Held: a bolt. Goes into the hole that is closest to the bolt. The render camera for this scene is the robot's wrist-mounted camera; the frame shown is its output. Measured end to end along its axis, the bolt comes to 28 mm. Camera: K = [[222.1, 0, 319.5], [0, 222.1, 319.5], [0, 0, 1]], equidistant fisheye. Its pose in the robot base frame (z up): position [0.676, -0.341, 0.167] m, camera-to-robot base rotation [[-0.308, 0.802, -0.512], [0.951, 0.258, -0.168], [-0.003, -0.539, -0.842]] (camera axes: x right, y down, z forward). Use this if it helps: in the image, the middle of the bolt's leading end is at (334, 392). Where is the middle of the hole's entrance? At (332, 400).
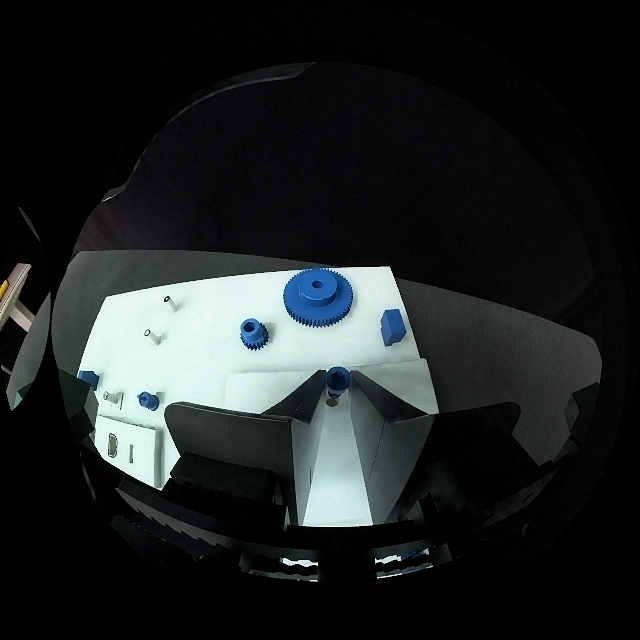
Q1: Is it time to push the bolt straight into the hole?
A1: Not yet. Shift the bolt 0.6 mm left and 1.6 mm toward the bottom of the picture. Then guide it straight in.
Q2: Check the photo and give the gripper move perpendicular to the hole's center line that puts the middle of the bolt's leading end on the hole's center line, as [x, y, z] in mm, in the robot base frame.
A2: [1.7, 0.0, 0.0]
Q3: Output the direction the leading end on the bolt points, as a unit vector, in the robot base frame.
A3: [0.00, -0.01, -1.00]
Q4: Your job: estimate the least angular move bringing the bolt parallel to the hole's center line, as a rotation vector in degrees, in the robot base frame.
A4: [1, 0, 0]
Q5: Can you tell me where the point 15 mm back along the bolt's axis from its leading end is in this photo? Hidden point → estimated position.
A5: (336, 385)
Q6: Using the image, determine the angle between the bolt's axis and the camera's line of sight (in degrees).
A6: 14 degrees
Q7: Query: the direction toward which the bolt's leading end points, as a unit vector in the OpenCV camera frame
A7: [-0.01, 0.54, 0.84]
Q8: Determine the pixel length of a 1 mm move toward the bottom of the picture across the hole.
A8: 1.4
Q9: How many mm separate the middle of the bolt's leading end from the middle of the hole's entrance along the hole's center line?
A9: Can't tell exactly when looking along the axis: roughly 9 to 25 mm. A side view would settle it.
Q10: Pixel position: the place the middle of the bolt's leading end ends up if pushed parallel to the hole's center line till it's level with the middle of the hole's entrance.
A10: (333, 397)
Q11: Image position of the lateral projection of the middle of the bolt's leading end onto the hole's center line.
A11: (333, 394)
